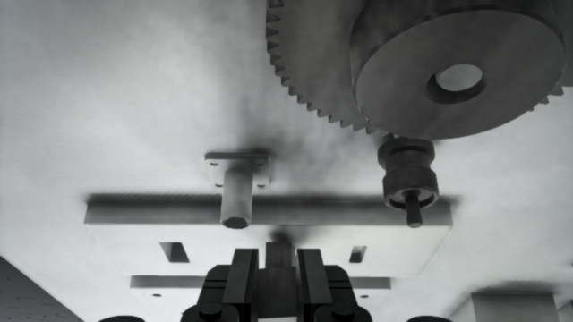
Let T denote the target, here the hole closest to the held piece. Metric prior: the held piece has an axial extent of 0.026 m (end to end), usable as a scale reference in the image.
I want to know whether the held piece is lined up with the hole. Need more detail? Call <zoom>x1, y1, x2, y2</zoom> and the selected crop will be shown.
<zoom>210, 152, 380, 322</zoom>
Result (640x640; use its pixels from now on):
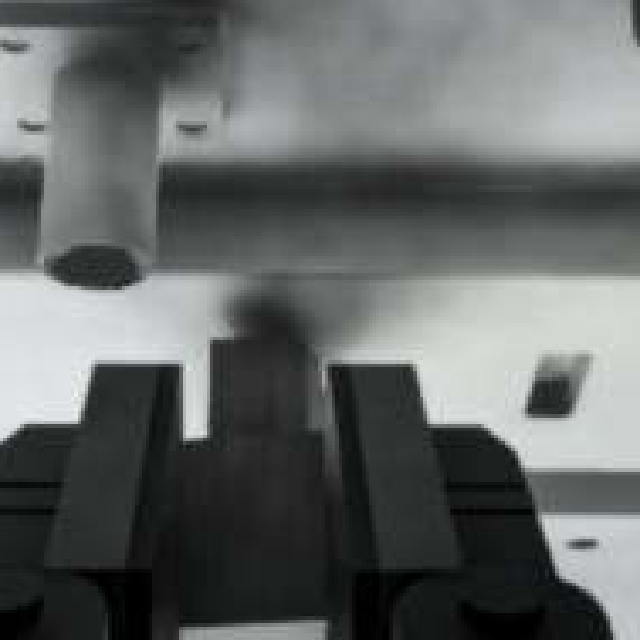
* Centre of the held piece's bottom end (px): [273, 378]
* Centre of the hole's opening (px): [268, 382]
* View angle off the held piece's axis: 64°
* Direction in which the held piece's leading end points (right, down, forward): [0.00, -0.81, 0.59]
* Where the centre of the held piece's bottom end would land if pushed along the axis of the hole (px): [273, 346]
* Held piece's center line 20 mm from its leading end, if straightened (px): [271, 604]
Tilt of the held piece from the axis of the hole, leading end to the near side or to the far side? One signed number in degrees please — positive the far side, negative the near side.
5
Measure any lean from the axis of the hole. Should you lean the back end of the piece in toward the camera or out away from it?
away
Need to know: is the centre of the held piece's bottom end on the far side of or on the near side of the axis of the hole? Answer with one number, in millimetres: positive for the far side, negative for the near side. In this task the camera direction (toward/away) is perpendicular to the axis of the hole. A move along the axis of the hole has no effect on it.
-8.8
